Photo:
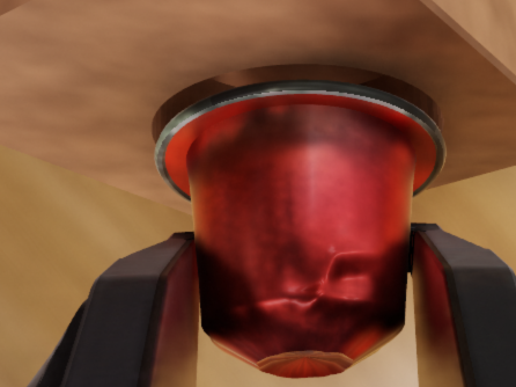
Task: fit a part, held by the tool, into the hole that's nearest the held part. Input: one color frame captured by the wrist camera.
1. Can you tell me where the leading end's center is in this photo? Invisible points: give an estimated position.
(301, 155)

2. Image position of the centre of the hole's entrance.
(299, 134)

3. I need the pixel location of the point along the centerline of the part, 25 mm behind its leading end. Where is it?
(305, 343)

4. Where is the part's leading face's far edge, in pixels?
(303, 217)

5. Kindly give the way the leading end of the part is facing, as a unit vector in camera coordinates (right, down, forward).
[-0.05, -0.88, 0.47]

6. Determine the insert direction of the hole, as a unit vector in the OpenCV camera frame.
[-0.05, -0.92, 0.38]

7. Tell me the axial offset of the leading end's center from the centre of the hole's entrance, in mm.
4.6 mm

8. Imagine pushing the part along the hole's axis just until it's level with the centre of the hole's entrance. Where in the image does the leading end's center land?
(300, 124)

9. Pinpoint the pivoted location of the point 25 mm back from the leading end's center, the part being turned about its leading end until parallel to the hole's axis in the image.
(307, 349)

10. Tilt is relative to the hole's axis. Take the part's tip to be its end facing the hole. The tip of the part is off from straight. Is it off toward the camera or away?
away

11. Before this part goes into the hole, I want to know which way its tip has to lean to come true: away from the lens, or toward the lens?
Toward the lens

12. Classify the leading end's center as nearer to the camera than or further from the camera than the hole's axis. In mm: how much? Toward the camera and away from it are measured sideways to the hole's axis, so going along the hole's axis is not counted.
Nearer, 3.3 mm

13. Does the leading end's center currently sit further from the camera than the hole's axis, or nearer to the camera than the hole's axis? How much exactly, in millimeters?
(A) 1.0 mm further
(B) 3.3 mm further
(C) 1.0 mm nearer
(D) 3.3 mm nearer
D
